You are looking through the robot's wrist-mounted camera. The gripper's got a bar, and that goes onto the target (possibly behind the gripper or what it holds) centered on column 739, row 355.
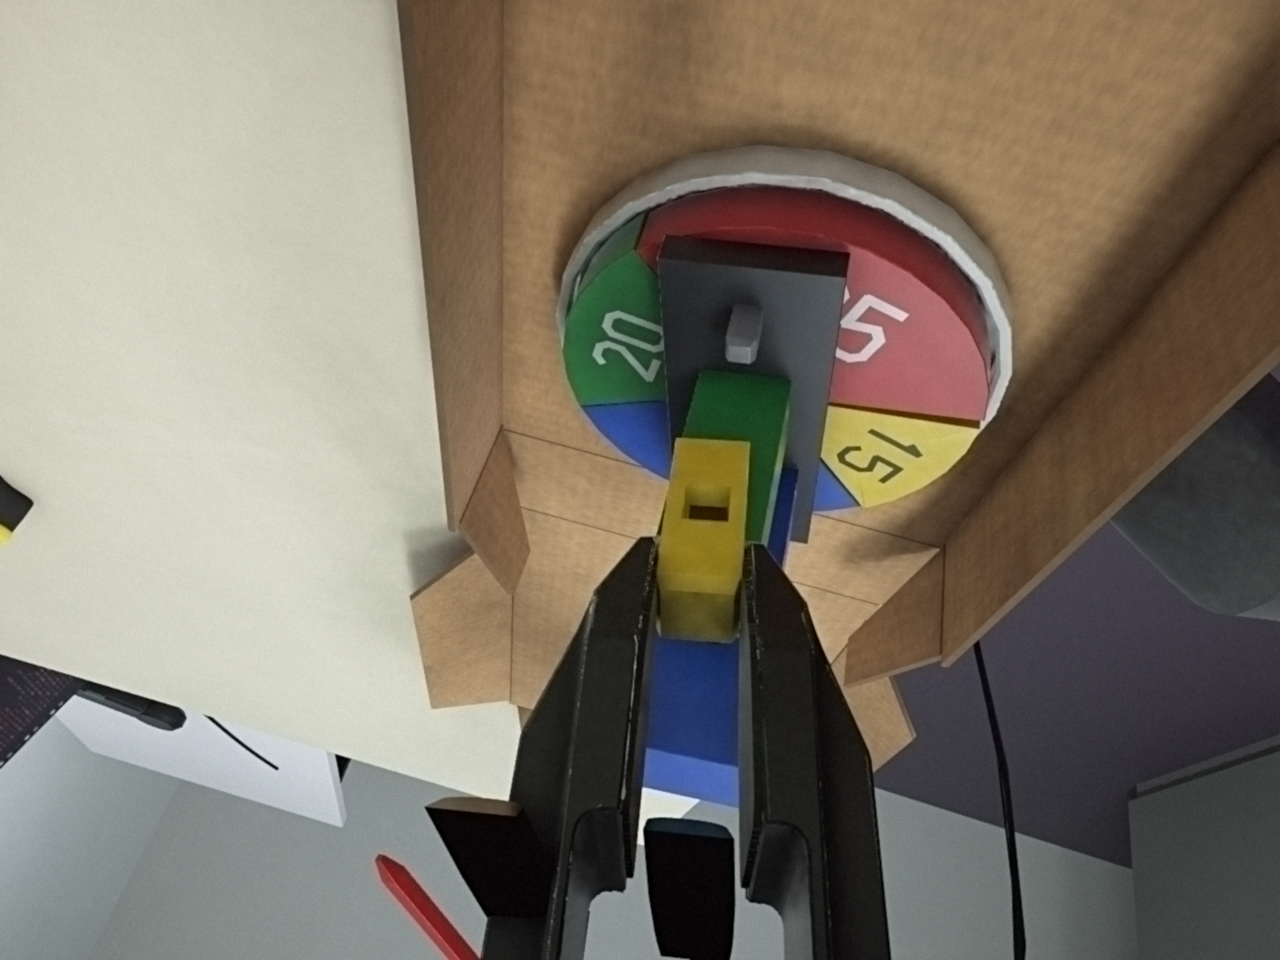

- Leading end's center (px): (711, 467)
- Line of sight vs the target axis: 47°
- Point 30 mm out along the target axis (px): (712, 465)
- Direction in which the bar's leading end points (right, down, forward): [0.12, -0.64, 0.76]
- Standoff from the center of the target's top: 30.8 mm
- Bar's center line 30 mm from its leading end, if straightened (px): (680, 601)
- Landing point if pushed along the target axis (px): (738, 353)
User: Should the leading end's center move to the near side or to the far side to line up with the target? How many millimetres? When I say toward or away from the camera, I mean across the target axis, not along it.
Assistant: Far side, 0.5 mm
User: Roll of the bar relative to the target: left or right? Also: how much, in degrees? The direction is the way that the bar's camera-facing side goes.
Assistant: 0°
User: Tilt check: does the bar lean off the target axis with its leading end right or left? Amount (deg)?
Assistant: Left, 5°
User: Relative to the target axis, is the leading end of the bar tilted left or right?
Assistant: Left
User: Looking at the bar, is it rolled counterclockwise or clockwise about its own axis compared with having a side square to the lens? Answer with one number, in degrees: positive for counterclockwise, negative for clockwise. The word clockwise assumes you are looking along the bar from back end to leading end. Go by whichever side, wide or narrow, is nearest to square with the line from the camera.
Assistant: 3
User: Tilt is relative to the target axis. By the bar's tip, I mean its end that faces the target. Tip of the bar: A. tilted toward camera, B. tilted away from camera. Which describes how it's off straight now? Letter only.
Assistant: B
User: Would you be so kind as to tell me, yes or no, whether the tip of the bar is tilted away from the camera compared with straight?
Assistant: Yes
